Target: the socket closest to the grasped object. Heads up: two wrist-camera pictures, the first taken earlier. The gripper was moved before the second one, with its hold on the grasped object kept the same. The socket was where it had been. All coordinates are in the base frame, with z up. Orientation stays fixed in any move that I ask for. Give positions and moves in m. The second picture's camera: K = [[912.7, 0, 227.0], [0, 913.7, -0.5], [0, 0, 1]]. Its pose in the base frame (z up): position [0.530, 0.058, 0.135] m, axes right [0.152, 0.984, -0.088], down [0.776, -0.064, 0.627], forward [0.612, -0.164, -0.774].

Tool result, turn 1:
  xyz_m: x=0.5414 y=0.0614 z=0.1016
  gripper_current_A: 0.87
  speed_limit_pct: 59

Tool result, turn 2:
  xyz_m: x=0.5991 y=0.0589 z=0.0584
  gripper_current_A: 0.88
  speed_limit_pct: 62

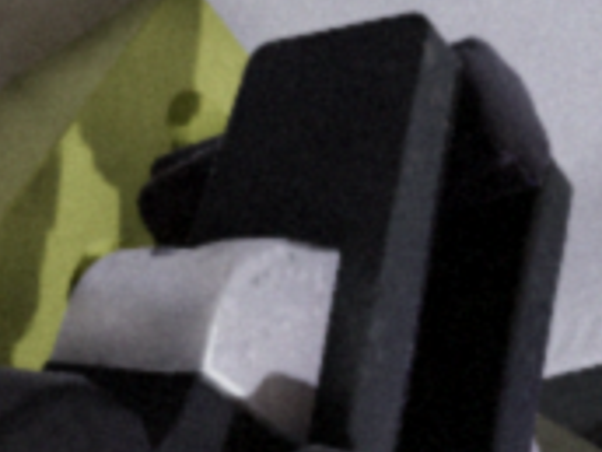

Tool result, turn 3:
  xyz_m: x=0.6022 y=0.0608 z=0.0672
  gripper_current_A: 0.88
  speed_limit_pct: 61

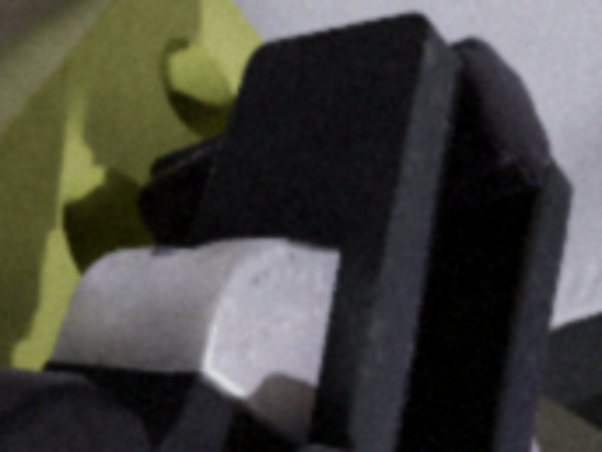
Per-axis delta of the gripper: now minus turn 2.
x=0.0031 y=0.0019 z=0.0088
